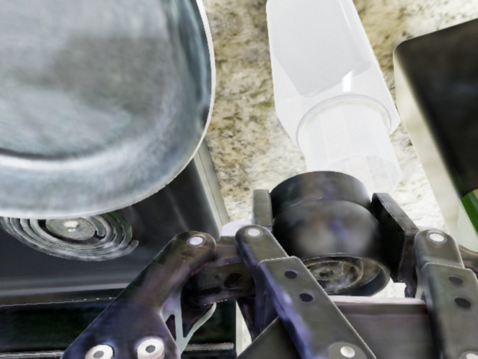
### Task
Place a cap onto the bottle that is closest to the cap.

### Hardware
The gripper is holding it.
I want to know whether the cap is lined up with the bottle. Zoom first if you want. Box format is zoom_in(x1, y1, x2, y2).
zoom_in(208, 89, 478, 359)
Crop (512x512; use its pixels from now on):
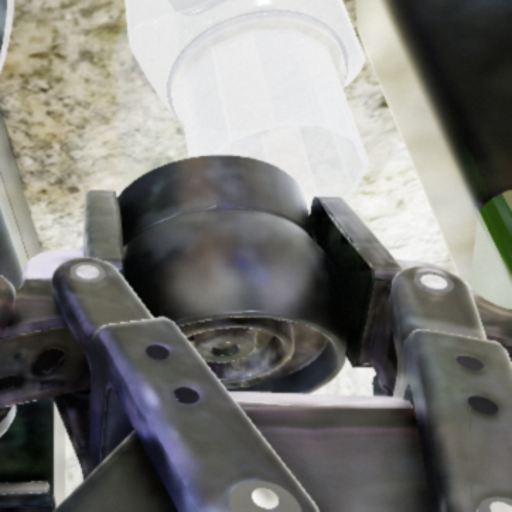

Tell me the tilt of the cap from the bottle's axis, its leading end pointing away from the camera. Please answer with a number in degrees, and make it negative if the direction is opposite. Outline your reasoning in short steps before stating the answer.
If it were straight, the cap would be seen about 55° from end-on
It's seen about 54° from end-on
Its tail end leans 55 - 54 = 1° nearer to the camera, so its leading end points further from the camera
Answer: 1

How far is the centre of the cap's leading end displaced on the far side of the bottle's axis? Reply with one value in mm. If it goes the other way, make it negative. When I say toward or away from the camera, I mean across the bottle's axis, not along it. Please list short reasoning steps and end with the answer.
Leading end at x=205, y=218, bottle at x=279, y=178
Gap along the axis ≈ 7.5 mm
Pushed straight on, it lands at x=201, y=194
Its miss has a component of 0.7 px further from the camera
Scale that way ≈ 2.45 px/mm
Offset = 0.7 / 2.45 = 0.3 mm
Answer: 0.3

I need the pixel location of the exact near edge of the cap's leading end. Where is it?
x=188, y=156

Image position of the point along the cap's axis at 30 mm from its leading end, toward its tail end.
x=222, y=330

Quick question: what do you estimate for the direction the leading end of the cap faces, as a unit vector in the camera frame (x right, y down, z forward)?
[0.01, -0.76, 0.65]

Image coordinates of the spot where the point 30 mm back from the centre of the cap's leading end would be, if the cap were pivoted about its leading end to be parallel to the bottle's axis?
x=223, y=331

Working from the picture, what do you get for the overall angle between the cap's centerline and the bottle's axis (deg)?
1°
